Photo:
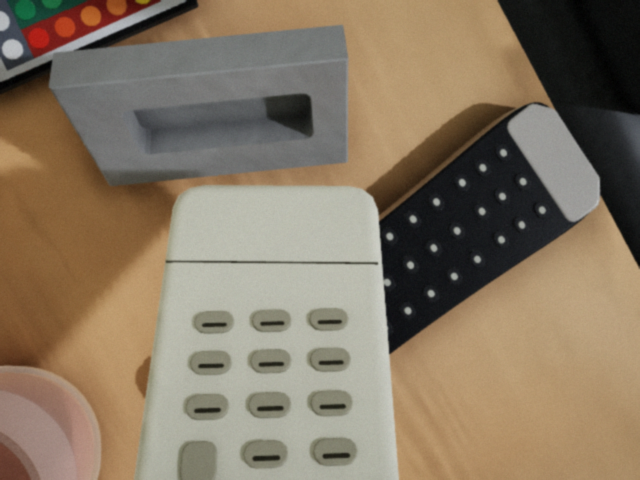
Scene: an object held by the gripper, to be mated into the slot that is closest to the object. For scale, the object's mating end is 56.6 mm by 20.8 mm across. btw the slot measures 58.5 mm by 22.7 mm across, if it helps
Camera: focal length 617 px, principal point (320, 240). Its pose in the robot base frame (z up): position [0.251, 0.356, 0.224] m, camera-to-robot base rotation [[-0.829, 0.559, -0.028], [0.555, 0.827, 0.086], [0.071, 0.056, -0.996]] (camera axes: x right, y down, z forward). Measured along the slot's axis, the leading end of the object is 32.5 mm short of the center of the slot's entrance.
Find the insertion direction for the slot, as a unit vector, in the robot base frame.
[-0.43, -0.74, -0.52]
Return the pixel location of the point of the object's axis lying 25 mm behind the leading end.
(274, 277)
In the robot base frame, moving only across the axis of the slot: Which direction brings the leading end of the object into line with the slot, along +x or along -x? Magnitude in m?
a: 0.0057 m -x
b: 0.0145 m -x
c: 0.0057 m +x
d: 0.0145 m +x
d
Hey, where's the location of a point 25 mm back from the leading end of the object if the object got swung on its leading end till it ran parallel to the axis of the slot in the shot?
(282, 280)
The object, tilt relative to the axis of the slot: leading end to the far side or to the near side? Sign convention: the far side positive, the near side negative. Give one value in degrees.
+5.4
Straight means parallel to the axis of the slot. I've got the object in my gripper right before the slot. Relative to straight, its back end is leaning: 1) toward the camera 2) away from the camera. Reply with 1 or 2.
1
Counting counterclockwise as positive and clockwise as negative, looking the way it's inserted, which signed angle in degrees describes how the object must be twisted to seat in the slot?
3.7°
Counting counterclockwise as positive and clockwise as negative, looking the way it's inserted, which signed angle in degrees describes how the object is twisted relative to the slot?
-3.7°
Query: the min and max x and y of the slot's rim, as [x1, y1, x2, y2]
[119, 92, 314, 155]
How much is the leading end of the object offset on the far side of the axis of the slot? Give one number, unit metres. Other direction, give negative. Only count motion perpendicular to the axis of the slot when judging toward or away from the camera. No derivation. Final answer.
-0.0039
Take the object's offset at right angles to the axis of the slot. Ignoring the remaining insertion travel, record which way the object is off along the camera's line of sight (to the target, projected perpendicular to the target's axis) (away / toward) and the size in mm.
Toward, 3.9 mm
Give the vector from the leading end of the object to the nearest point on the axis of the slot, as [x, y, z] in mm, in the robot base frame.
[14.5, -6.4, -2.7]
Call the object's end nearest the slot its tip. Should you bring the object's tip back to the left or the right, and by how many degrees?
The left, 4.8°
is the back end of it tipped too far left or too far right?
left
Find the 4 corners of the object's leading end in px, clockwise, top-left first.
(187, 181), (363, 181), (357, 222), (197, 223)
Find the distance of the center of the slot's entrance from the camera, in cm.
20.4 cm
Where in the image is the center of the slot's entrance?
(221, 125)
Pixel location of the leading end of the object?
(276, 203)
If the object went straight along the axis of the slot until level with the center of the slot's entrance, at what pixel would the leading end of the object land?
(270, 116)
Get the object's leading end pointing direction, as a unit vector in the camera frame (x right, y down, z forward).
[-0.02, -0.83, 0.56]
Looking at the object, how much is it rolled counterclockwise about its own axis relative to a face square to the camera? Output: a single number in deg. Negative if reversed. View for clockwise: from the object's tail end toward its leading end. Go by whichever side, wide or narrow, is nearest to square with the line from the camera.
+2.9
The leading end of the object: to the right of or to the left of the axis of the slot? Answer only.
right
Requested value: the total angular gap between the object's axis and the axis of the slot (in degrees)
7.2°
